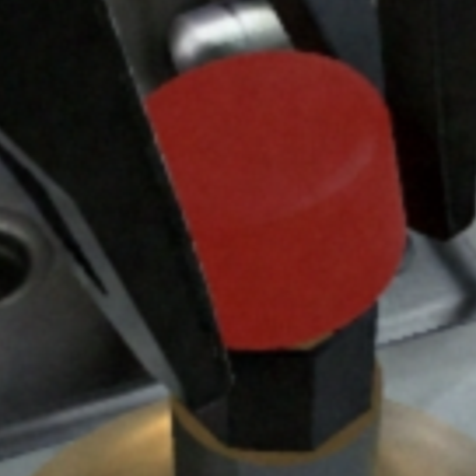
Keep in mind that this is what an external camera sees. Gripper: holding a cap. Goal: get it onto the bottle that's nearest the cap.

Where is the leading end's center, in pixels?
[277, 254]
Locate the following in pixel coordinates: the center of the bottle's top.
[276, 282]
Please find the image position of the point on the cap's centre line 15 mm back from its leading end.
[255, 161]
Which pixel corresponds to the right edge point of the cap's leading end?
[406, 237]
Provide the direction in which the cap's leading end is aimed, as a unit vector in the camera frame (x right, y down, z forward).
[0.15, 0.80, 0.58]
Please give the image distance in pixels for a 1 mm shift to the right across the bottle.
8.1
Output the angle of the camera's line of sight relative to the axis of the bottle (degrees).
48
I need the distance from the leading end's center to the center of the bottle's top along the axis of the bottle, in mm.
5
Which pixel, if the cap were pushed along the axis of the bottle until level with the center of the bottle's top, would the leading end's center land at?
[277, 282]
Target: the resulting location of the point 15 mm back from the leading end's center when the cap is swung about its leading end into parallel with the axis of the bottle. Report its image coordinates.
[278, 154]
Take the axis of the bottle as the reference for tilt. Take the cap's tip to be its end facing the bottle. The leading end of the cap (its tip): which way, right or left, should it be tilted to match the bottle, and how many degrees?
Left, 10°
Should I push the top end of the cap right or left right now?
Right
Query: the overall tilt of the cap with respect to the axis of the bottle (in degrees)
11
